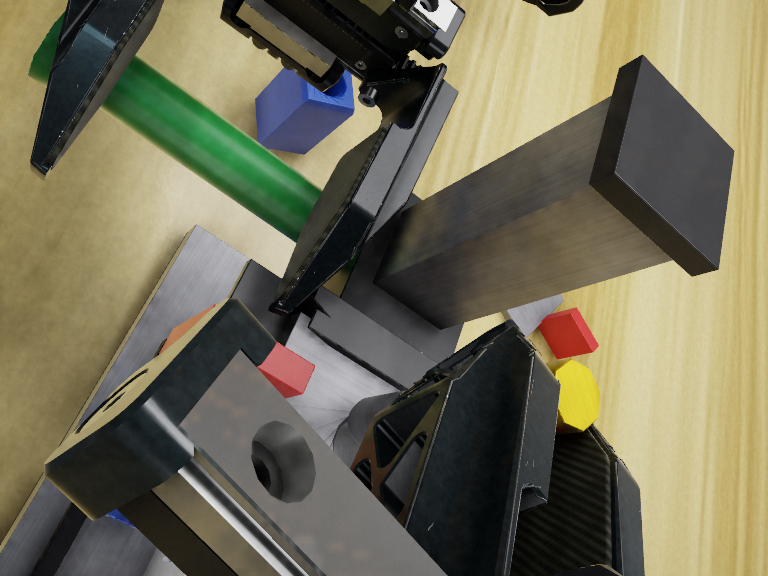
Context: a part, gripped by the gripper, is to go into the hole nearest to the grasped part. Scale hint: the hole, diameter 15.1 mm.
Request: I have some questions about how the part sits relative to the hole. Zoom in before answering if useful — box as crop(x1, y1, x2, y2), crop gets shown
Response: crop(270, 310, 450, 490)
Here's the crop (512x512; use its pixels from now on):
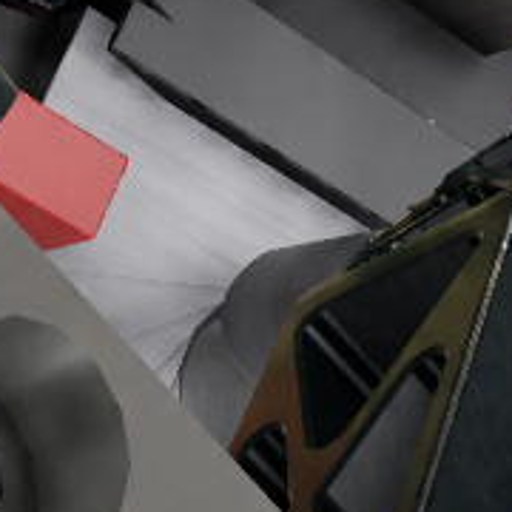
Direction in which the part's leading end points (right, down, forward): [-0.56, 0.23, 0.79]
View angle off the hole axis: 32°
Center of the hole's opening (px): [266, 393]
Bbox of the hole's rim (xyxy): [185, 298, 342, 488]
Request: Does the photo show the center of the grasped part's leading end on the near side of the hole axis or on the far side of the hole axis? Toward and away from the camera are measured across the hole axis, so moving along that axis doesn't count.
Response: Near side
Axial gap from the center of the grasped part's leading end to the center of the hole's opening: 0.0040 m
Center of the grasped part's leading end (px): [270, 321]
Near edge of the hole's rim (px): [184, 403]
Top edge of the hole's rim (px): [255, 297]
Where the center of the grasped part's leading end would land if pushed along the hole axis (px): [245, 325]
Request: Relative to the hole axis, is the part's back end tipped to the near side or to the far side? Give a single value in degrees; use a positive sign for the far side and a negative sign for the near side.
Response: 0
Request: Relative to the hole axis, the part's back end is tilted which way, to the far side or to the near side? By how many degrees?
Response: 0°
